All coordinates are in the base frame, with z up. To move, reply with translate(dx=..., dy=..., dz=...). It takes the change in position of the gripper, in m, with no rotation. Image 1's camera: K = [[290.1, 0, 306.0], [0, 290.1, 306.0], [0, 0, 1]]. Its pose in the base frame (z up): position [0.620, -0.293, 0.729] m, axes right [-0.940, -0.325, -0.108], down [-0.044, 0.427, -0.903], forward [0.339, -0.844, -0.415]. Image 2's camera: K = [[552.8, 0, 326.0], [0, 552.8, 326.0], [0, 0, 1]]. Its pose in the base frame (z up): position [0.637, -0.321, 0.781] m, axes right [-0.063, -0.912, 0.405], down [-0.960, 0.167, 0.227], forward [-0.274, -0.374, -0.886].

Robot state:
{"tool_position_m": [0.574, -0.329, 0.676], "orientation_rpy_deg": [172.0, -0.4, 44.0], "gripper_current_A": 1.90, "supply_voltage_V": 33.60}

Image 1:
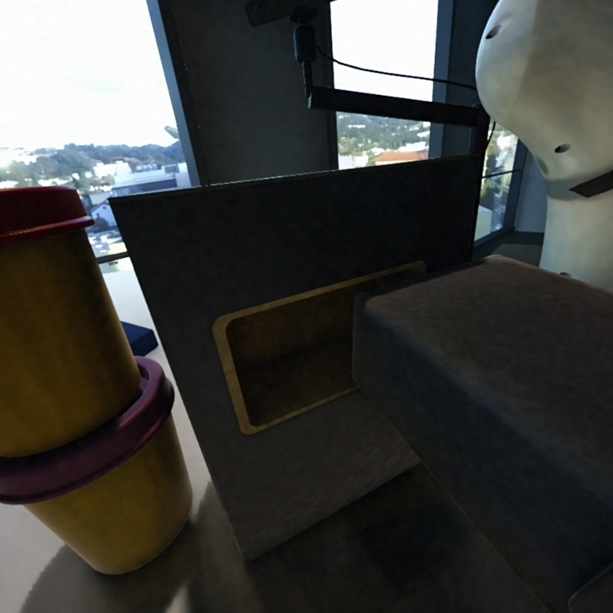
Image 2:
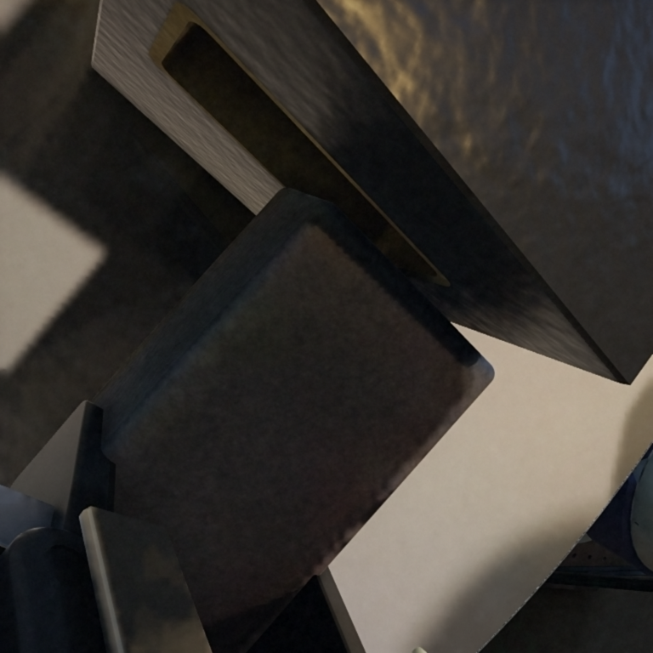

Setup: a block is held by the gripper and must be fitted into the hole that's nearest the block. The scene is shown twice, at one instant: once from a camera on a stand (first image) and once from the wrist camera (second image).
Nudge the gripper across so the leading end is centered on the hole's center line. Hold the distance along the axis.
translate(dx=0.020, dy=0.019, dz=-0.002)
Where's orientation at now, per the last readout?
[172.0, -0.4, 44.0]
